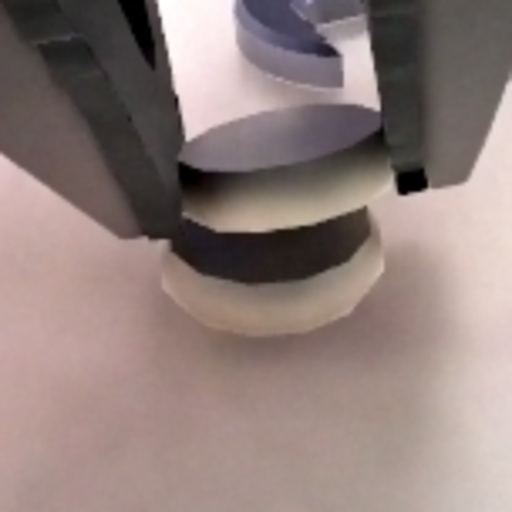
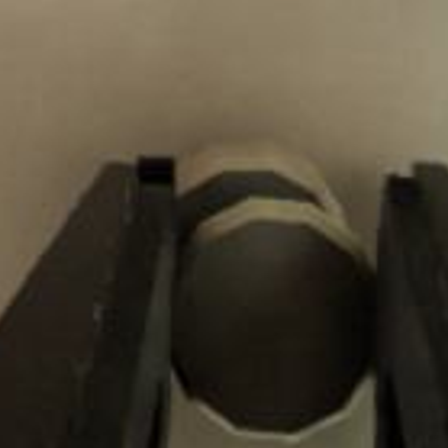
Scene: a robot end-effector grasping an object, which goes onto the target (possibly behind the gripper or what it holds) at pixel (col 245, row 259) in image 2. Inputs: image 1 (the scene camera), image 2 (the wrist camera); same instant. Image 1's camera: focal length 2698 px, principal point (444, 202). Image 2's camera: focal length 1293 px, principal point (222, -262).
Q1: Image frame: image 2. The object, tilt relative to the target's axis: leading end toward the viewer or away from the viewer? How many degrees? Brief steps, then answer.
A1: If it were straight, the object would be seen about 31° from end-on
It's seen about 16° from end-on
Its rear end leans 31 - 16 = 15° toward the viewer, so its leading end points away from the viewer
=> 15 degrees away

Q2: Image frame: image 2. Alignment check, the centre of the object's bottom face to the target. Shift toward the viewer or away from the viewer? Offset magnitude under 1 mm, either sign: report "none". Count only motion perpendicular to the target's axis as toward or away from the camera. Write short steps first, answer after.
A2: Image 2: leading end at (272, 306), target at (245, 259)
Image 1: leading end at (292, 196), target at (269, 227)
Let g be the gap along the axis, d the offset away from image 2's camera, and s the offset to the right in image 2
s ≈ 1.2 mm
In image 2 it looks 3.6 mm out along the axis: 0.49 g + 0.87 d - 0.01 s = 3.6
In image 1 it looks 2.1 mm out along the axis: 0.85 g - 0.52 d + 0.13 s = 2.1
Solving: g = 3.6 mm, d = 2.1 mm
=> toward
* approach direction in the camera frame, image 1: [0.02, 0.85, 0.53]
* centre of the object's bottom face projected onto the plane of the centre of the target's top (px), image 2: (267, 280)
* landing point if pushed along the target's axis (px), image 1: (294, 239)
